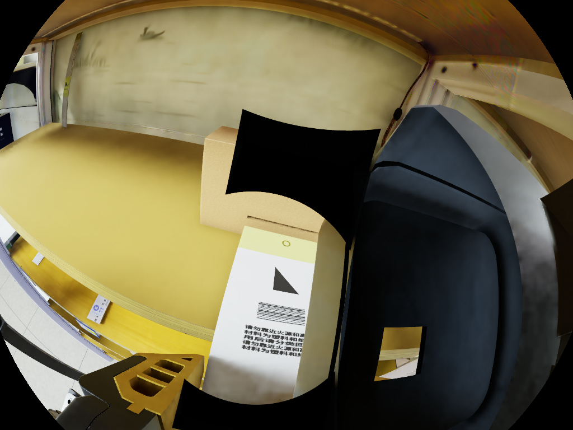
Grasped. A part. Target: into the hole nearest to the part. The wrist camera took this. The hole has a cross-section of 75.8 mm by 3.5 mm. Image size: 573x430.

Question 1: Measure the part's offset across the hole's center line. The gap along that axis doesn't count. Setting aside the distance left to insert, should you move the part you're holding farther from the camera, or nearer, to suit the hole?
Farther
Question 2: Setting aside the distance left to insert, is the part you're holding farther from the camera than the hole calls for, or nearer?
Nearer
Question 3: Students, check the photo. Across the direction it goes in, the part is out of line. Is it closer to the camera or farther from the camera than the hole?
Closer
